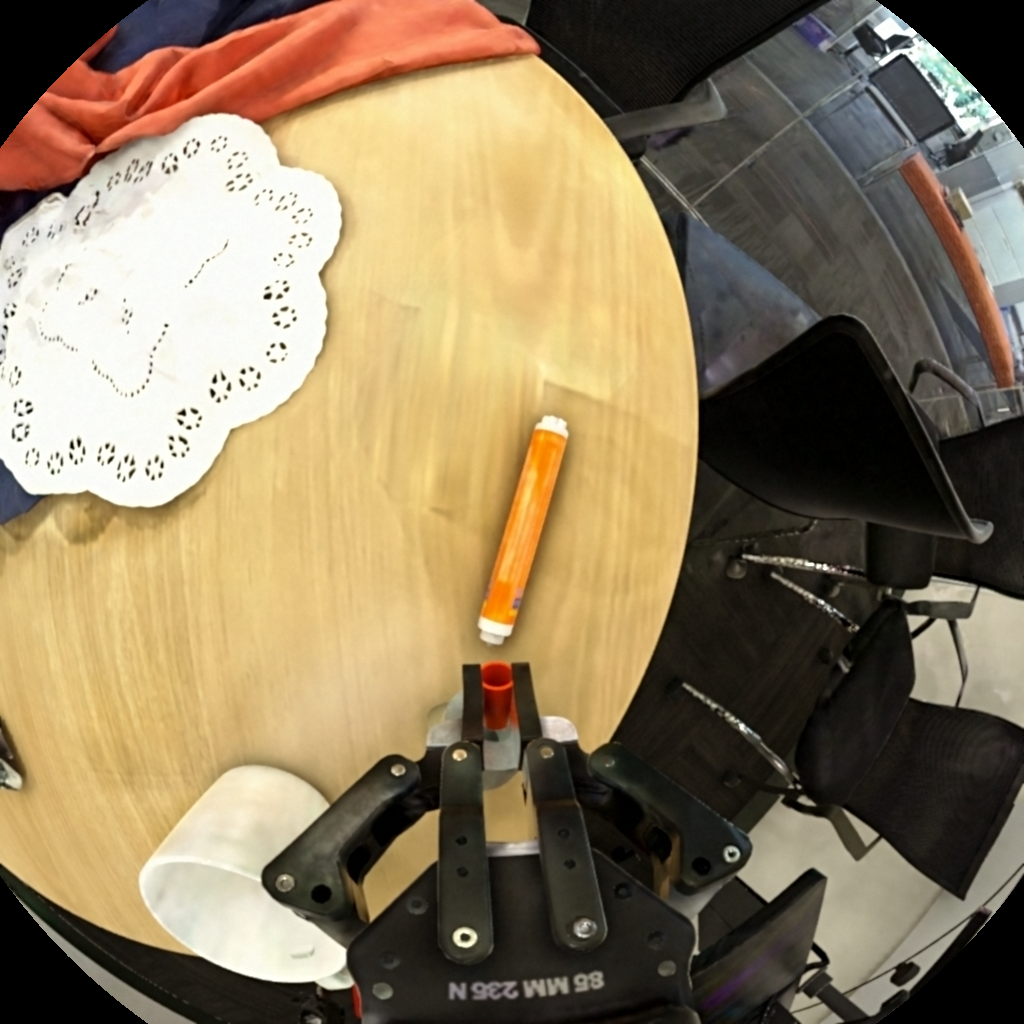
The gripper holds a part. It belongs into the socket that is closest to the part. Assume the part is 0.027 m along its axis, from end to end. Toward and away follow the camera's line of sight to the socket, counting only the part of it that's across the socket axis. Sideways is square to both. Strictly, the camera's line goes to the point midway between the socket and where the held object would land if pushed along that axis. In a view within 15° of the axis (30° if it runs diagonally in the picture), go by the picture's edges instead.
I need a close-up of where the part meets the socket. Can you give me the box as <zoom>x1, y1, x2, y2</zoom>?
<zoom>450, 650, 570, 770</zoom>
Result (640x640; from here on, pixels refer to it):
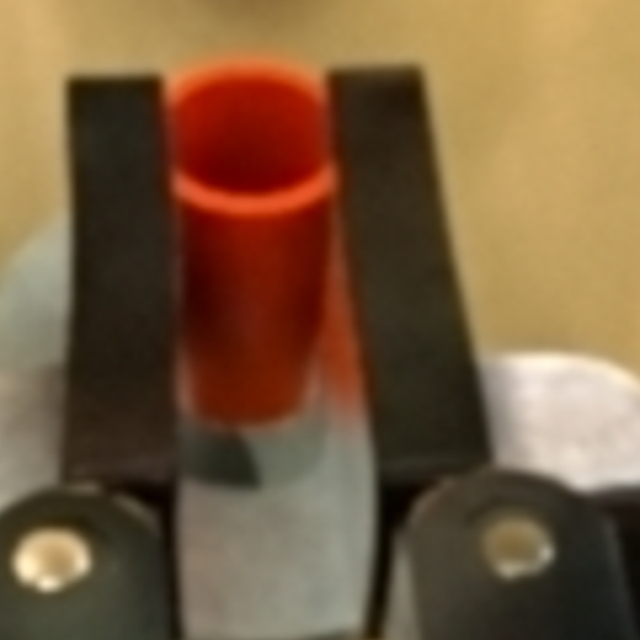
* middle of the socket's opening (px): (232, 402)
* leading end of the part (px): (245, 379)
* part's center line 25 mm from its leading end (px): (249, 158)
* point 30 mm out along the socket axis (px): (363, 208)
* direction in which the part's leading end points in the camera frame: [-0.03, 0.92, 0.40]
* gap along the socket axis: 3.2 mm
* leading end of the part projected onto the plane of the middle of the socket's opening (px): (233, 397)
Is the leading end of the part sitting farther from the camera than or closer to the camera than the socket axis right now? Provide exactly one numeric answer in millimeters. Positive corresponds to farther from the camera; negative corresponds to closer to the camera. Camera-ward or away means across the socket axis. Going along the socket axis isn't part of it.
0.5
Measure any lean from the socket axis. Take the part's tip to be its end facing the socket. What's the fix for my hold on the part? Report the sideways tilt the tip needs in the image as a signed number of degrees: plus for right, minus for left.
-19°
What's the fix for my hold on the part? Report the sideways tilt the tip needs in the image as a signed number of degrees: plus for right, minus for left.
-19°
